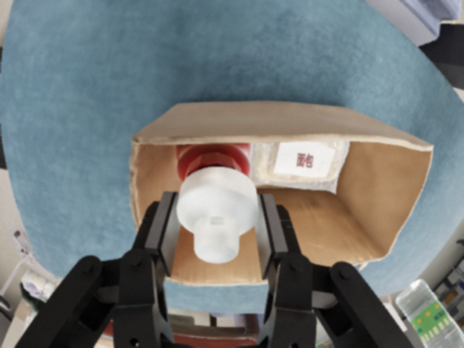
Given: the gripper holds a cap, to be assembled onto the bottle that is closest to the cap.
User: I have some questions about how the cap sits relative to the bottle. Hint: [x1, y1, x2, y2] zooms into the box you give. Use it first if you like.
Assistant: [140, 90, 320, 270]
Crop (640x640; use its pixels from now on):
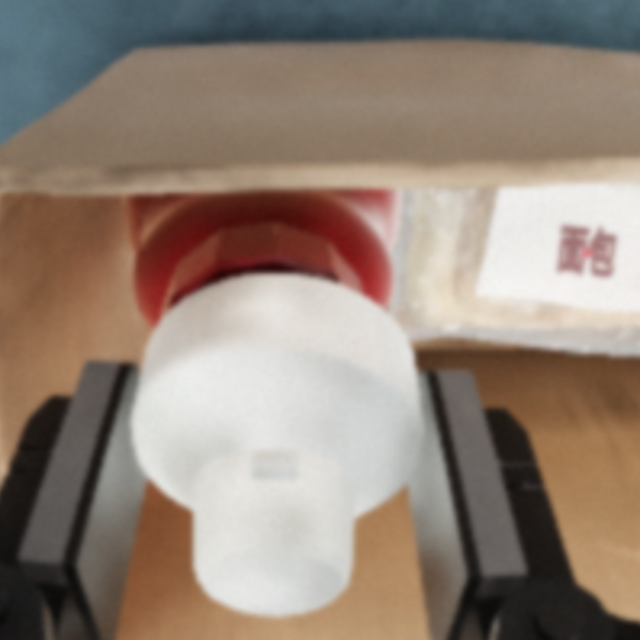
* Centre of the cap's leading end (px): [279, 377]
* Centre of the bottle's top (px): [265, 355]
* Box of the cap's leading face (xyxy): [145, 271, 414, 459]
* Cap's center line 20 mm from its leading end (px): [275, 484]
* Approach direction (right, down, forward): [-0.09, -0.45, 0.89]
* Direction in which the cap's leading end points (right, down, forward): [-0.02, -0.65, 0.76]
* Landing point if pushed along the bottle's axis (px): [278, 355]

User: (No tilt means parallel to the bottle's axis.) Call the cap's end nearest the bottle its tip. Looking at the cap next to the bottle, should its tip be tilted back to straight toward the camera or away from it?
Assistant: Its tip should be tilted back away from the camera.

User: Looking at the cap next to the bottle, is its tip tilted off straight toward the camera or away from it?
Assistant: Its tip is tilted off toward the camera.

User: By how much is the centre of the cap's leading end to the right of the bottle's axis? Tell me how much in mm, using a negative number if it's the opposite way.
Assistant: 2.1

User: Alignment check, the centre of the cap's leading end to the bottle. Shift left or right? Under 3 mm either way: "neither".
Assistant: neither

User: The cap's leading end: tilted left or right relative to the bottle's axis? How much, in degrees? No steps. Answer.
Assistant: Right, 4 degrees

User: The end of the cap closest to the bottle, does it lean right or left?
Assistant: It leans right.
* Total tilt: 14 degrees
